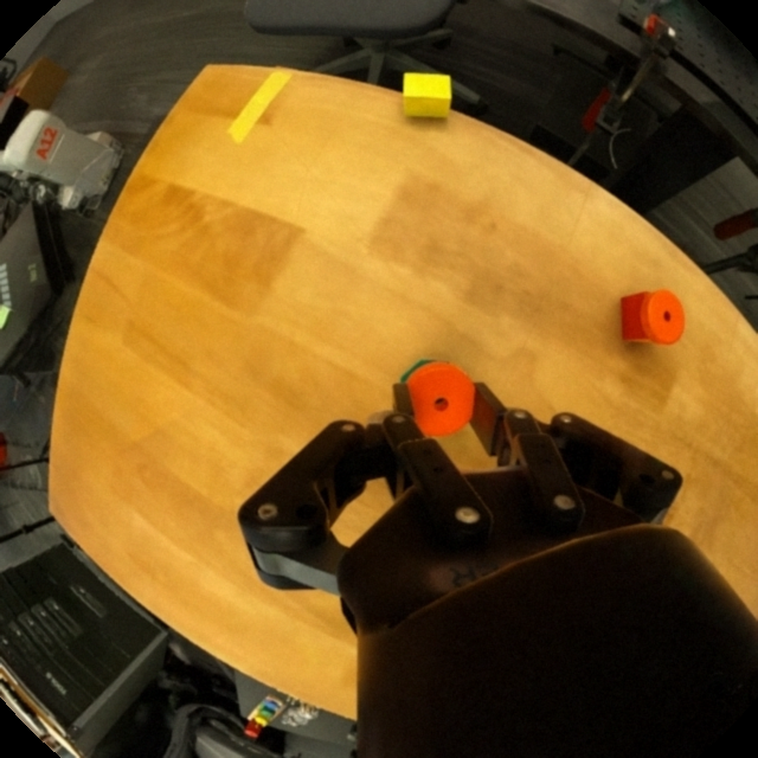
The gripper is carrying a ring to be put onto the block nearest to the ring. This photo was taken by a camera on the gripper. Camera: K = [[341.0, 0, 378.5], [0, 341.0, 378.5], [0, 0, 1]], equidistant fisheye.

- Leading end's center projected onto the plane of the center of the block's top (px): (435, 392)
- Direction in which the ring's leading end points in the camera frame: [-0.03, -0.33, 0.94]
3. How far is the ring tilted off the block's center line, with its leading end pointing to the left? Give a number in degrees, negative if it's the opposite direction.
7
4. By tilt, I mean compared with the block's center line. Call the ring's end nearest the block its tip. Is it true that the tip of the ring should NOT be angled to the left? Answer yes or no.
yes
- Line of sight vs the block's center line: 7°
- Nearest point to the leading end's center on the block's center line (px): (433, 397)
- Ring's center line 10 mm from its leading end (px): (441, 404)
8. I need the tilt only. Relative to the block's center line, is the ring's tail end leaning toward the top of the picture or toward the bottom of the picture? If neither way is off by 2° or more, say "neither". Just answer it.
Down
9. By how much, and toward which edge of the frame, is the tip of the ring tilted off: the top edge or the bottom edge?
15° toward the top edge
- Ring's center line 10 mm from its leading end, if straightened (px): (438, 398)
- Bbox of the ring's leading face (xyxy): [401, 361, 471, 428]
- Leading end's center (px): (437, 396)
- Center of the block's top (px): (431, 393)
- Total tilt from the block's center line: 17°
